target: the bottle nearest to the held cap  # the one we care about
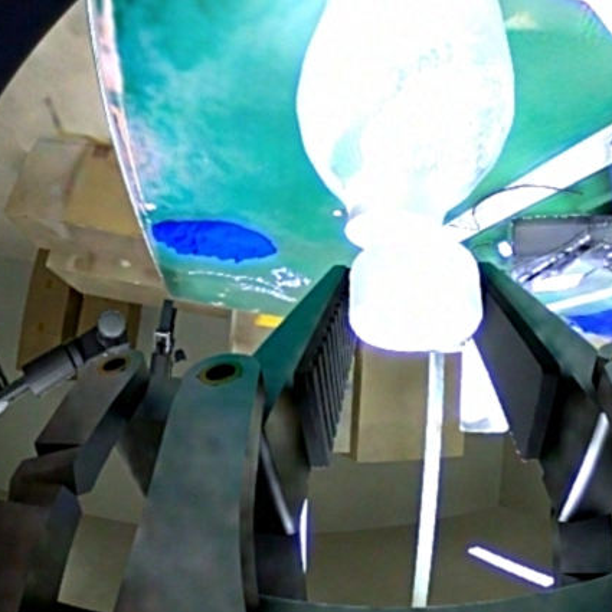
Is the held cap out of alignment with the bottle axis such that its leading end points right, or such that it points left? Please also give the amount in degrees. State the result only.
3.3° left
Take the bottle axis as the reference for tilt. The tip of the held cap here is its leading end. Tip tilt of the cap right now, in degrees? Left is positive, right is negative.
+3.3°
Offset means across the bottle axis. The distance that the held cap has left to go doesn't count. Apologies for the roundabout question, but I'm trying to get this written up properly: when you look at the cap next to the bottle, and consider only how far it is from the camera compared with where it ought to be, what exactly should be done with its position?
Move it farther from the camera
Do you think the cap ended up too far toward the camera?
Yes
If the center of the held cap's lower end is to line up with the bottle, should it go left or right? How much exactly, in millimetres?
6.3 mm left
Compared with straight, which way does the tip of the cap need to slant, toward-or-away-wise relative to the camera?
Toward the camera
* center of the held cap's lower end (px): (413, 273)
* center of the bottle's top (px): (394, 234)
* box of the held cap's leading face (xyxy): [350, 233, 476, 303]
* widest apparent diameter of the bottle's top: 96 px
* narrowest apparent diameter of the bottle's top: 41 px
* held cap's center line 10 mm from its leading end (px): (415, 304)
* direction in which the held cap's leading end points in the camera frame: [0.00, -0.88, 0.48]
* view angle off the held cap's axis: 57.2°
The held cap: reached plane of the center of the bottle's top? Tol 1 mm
no
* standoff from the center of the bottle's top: 14.7 mm
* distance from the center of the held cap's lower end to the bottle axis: 8.7 mm
